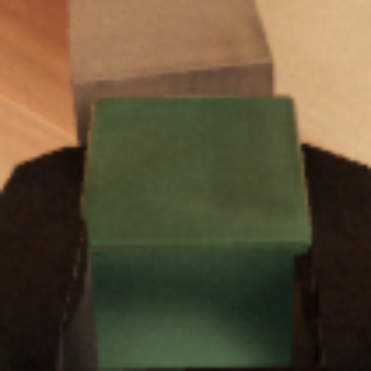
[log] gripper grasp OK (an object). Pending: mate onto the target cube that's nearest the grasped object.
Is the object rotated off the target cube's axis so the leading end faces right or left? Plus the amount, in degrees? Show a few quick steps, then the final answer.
Leading end at (194, 169)
20 mm back along its center line: (195, 276)
If it were straight, that would be at (213, 271)
The difference has a component of 19.1 px left
At about 7.58 px/mm, that's 19.1 / 7.58 = 2.5 mm
Its back end leans asin(2.5 / 20) = 7° that way, so its leading end points right
Answer: 7 degrees right
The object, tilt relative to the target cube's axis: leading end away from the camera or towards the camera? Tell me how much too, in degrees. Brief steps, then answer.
Leading end at (194, 169)
20 mm back along its center line: (195, 276)
If it were straight, that would be at (213, 271)
The difference has a component of 1.4 px away from the camera
At about 5.51 px/mm, that's 1.4 / 5.51 = 0.3 mm
Its back end leans asin(0.3 / 20) = 1° that way, so its leading end points towards the camera
Answer: 1 degree towards
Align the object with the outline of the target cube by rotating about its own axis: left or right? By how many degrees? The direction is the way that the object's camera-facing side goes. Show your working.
Across its leading end, its midline runs from (97, 170) to (292, 168)
Matched to the target cube, that would run from (97, 172) to (292, 166)
So it's rolled about 2° right
Answer: 2 degrees left
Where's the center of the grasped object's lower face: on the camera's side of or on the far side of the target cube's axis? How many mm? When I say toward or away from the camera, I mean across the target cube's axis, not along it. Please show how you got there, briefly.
Leading end at (194, 169), target cube at (178, 150)
Gap along the axis ≈ 4.0 mm
Pushed straight on, it lands at (191, 151)
Its miss has a component of 3.2 px away from the camera
Scale that way ≈ 5.17 px/mm
Offset = 3.2 / 5.17 = 0.6 mm
Answer: 0.6 mm to the far side
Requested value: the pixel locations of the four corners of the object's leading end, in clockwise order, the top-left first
(92, 92), (295, 91), (289, 240), (101, 241)
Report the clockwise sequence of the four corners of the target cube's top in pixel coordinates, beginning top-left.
(70, 83), (275, 61), (277, 211), (86, 234)
